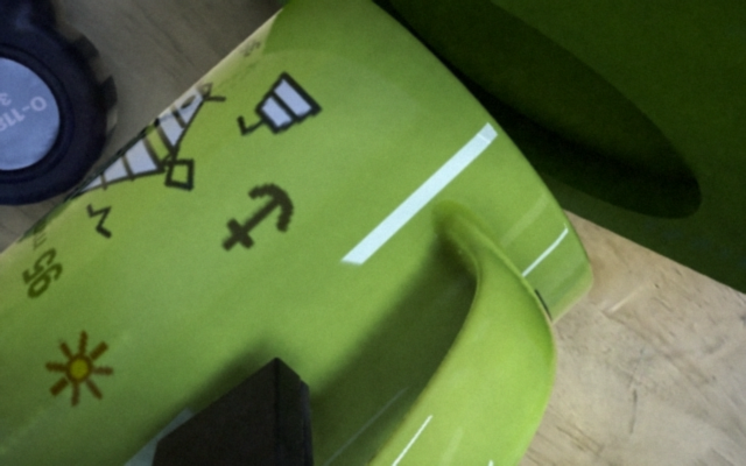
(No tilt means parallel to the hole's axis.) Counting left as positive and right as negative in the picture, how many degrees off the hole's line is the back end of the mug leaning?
13°
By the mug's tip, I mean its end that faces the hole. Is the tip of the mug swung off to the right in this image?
Yes.
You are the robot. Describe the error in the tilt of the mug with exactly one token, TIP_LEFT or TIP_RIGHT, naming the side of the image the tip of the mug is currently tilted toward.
TIP_RIGHT
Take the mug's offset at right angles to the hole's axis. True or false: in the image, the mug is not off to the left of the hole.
False
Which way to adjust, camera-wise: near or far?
Near.
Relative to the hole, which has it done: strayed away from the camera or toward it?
away
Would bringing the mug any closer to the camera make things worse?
No
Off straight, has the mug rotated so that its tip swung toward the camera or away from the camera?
Away from the camera
